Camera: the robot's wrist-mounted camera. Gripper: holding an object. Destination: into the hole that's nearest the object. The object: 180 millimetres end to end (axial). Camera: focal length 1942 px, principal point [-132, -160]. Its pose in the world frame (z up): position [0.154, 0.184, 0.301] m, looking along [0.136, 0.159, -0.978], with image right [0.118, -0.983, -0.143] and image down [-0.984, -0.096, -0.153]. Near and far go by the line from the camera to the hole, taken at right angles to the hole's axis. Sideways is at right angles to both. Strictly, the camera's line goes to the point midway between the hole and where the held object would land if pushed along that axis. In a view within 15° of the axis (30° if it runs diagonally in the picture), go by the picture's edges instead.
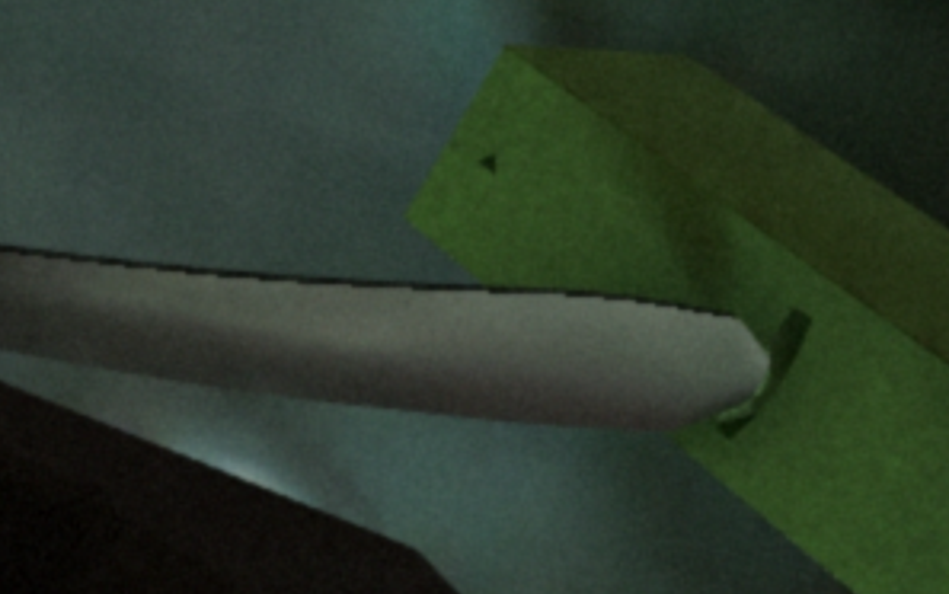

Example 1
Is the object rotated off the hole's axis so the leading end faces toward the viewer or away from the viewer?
toward

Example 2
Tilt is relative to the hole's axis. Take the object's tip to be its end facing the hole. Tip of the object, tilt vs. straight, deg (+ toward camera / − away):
8°

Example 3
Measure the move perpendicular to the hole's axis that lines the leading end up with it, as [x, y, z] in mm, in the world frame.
[0.2, 0.2, -0.1]

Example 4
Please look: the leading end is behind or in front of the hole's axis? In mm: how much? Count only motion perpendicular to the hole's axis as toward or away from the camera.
in front, 0.2 mm

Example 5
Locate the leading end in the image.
[754, 381]

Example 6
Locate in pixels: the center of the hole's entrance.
[765, 376]

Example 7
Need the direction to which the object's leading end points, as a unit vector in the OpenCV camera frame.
[0.83, 0.22, 0.51]

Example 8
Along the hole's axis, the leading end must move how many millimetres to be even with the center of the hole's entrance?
3.3 mm

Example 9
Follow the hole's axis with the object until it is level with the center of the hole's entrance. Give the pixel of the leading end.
[767, 379]
